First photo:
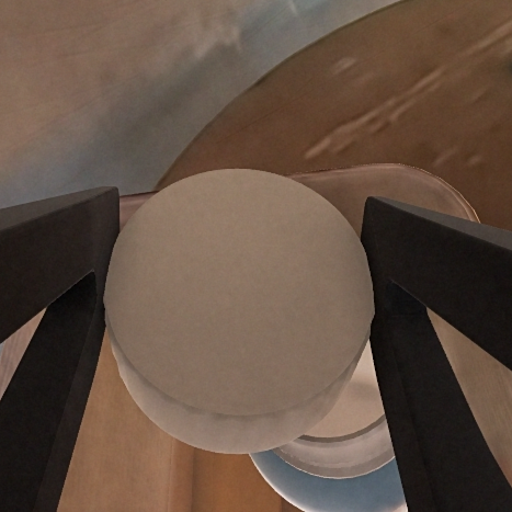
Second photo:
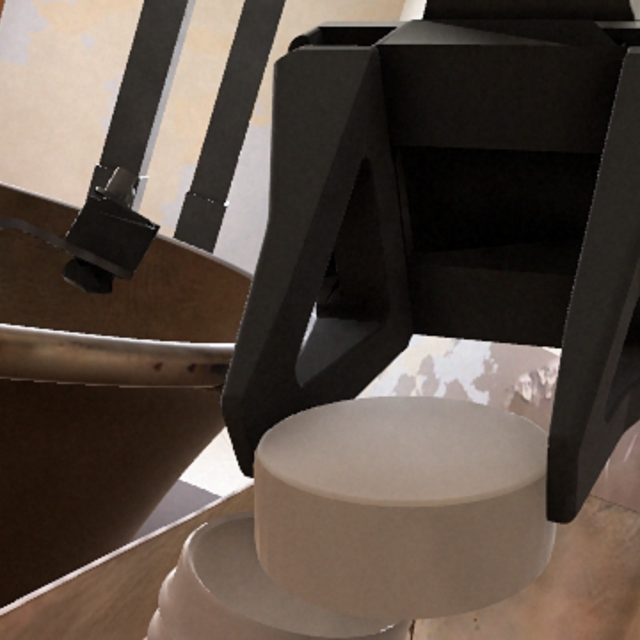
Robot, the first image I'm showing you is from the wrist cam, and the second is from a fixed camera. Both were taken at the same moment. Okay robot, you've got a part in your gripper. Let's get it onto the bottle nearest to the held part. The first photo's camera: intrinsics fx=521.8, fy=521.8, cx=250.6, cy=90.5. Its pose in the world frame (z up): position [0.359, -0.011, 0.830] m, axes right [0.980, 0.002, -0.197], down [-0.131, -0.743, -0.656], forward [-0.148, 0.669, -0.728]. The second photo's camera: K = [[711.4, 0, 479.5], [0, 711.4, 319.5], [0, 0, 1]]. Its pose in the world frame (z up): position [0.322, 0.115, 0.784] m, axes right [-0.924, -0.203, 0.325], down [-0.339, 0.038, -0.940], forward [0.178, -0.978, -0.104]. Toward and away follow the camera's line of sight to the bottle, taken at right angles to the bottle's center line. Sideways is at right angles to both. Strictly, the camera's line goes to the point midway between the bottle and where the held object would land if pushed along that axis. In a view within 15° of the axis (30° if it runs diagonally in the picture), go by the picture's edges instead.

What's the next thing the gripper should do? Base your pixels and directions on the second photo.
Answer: Swing the part's back end 16.4° right and 4.7° farther from the camera, pivoting on its lower end. Move the part 12.3 mm left and 3.6 mm farther from the camera. Then slide it straight on.
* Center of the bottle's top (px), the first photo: (319, 332)
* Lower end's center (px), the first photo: (237, 312)
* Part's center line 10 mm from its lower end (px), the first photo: (240, 280)
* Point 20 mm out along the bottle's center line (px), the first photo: (306, 290)
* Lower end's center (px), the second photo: (407, 532)
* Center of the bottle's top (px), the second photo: (306, 566)
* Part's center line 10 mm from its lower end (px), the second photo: (409, 465)
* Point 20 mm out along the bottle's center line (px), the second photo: (347, 440)
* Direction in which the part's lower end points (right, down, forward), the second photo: [-0.05, 0.98, 0.20]
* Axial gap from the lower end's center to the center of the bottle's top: 11.2 mm
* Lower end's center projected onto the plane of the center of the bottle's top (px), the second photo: (383, 603)
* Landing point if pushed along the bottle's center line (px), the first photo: (250, 333)
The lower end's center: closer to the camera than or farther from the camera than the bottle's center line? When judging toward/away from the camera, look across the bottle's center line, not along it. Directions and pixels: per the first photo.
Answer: Farther
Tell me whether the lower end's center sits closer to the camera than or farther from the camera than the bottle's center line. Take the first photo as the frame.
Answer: Farther
